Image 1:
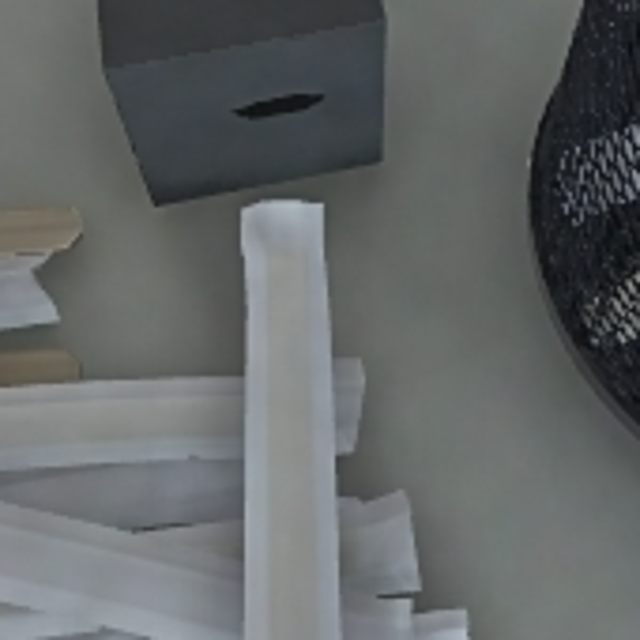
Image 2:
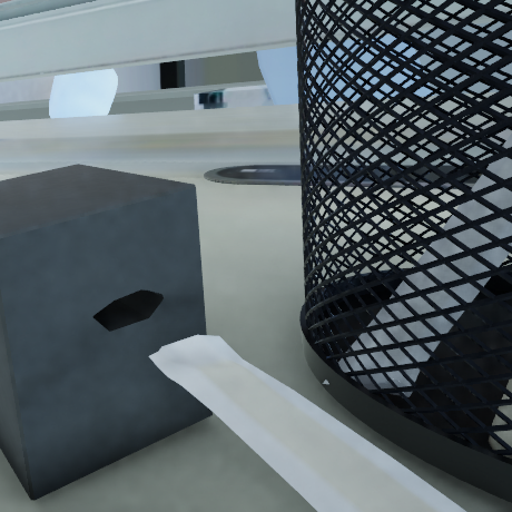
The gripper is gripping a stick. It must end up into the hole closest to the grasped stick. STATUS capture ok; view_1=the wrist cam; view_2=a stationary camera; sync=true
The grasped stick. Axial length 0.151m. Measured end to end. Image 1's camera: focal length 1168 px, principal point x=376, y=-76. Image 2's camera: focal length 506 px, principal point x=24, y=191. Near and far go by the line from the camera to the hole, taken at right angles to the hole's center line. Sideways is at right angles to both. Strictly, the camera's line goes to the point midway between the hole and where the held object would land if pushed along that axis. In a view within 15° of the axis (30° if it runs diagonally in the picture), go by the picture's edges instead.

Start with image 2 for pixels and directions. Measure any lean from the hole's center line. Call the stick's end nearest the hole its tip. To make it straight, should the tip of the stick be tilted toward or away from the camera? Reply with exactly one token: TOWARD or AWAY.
TOWARD
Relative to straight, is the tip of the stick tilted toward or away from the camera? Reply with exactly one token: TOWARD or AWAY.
AWAY
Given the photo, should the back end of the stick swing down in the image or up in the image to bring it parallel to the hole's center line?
up
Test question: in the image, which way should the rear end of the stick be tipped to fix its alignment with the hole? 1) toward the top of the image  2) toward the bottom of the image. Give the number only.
1
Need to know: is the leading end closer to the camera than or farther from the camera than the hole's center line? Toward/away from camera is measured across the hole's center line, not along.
closer
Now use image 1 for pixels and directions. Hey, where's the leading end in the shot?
x=283, y=202
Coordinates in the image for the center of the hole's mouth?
x=278, y=106
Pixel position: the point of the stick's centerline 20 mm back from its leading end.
x=285, y=360
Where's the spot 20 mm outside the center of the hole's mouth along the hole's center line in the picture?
x=303, y=244
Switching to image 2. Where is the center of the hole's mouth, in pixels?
x=129, y=309
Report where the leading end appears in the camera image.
x=182, y=346
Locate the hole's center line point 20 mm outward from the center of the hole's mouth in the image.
x=225, y=366
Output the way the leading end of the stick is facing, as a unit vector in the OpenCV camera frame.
[-0.26, -0.16, 0.95]
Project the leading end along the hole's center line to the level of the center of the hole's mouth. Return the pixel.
x=120, y=308
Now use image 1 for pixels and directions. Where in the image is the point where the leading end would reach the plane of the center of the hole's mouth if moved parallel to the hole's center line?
x=266, y=106
